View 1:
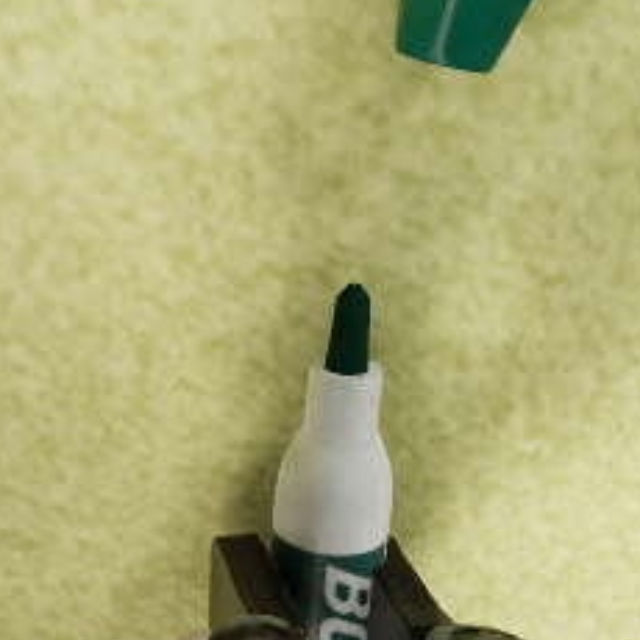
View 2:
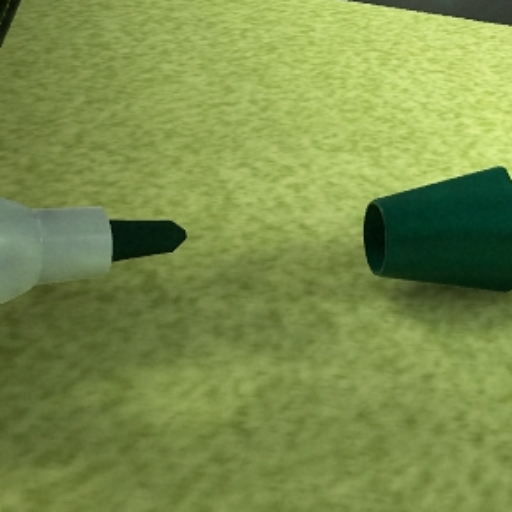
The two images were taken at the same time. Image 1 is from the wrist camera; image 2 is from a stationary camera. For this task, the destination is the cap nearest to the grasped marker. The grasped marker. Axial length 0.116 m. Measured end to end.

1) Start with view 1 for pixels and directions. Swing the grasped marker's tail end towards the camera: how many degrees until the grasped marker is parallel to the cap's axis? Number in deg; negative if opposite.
-0.7
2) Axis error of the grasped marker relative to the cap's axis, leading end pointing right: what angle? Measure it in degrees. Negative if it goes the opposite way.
-11.4
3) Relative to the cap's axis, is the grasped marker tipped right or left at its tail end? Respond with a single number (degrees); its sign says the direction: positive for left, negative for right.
-11.4
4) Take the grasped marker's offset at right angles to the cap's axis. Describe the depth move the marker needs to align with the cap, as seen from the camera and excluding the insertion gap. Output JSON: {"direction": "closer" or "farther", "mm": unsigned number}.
{"direction": "farther", "mm": 2}
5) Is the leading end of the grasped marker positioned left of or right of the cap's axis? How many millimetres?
Left, 2 mm
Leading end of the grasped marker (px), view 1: (355, 283)
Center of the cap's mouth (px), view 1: (441, 61)
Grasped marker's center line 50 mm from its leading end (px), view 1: (322, 596)
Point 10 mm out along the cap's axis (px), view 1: (415, 145)
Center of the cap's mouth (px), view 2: (374, 238)
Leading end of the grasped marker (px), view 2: (184, 234)
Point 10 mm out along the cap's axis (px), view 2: (312, 242)
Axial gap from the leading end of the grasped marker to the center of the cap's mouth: 29 mm
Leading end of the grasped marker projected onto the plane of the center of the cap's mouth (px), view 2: (370, 223)
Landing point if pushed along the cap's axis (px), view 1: (425, 59)
